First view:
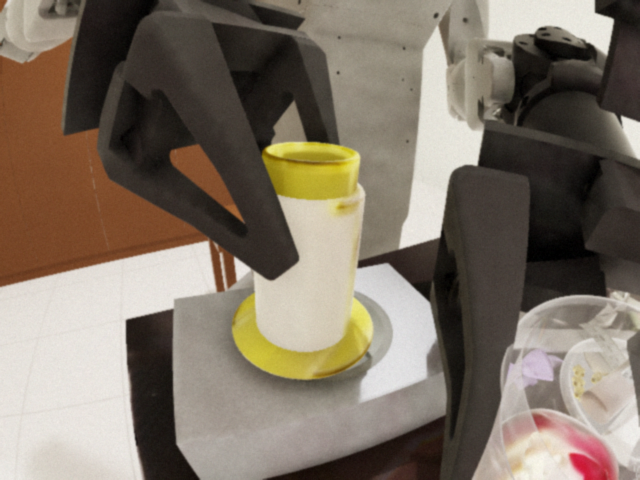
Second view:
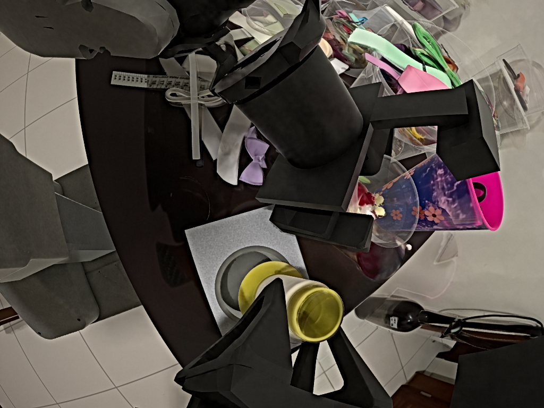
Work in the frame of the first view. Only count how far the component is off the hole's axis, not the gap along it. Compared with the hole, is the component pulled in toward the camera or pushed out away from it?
Pulled in
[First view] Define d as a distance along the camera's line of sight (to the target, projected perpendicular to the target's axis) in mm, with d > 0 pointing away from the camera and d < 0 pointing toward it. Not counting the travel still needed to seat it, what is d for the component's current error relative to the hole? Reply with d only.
-11.4
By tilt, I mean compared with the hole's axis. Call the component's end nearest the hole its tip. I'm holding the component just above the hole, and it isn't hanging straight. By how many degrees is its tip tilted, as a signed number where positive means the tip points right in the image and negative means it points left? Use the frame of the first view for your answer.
-3°
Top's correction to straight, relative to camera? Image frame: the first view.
2° away from the camera.
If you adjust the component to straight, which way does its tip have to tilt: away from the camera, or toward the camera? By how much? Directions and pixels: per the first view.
Toward the camera, 2 degrees
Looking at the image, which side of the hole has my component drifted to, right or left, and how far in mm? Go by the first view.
Left, 6.9 mm
